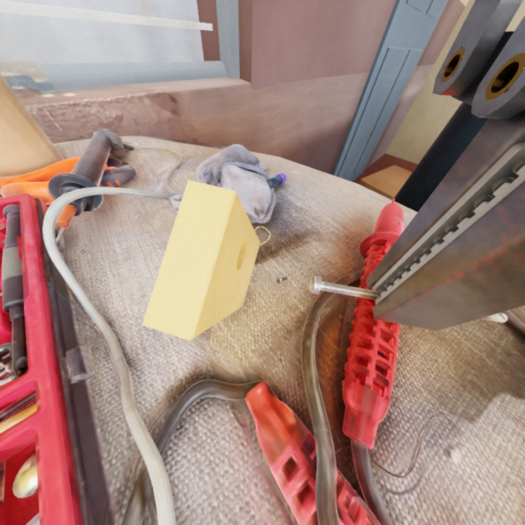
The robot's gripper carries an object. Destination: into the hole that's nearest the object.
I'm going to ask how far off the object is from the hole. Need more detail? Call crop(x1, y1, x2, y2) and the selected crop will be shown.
crop(150, 160, 380, 390)
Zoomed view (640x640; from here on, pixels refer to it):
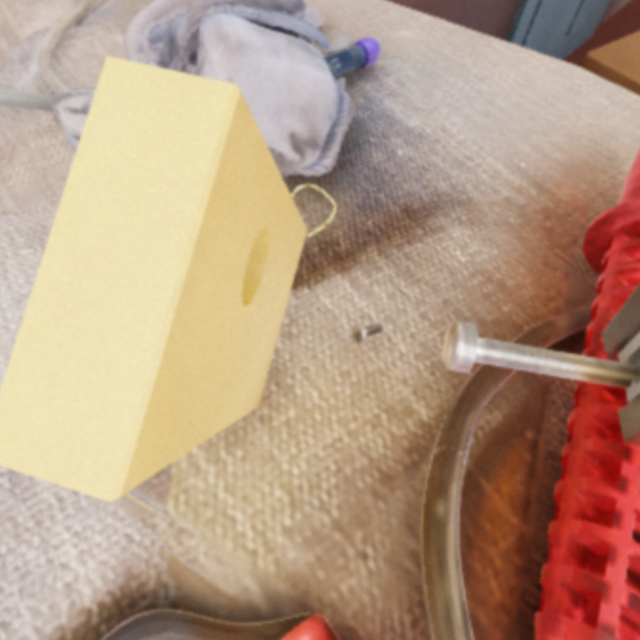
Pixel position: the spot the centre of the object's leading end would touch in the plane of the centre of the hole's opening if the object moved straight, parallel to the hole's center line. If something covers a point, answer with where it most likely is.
(245, 290)
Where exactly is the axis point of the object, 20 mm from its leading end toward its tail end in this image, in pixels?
(586, 369)
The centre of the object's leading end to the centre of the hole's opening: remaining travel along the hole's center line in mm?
30.8 mm
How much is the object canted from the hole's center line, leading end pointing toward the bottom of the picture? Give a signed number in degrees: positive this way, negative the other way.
5
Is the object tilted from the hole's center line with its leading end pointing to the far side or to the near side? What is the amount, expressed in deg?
Near side, 3°
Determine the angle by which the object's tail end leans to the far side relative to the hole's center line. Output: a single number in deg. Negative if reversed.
3
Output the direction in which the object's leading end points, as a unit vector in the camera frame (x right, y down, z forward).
[-0.98, -0.17, 0.06]
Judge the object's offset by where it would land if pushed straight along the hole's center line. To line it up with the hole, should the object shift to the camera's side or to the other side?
the other side
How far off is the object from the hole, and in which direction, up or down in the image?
3.9 mm down
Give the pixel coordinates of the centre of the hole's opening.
(256, 267)
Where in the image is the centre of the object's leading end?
(446, 344)
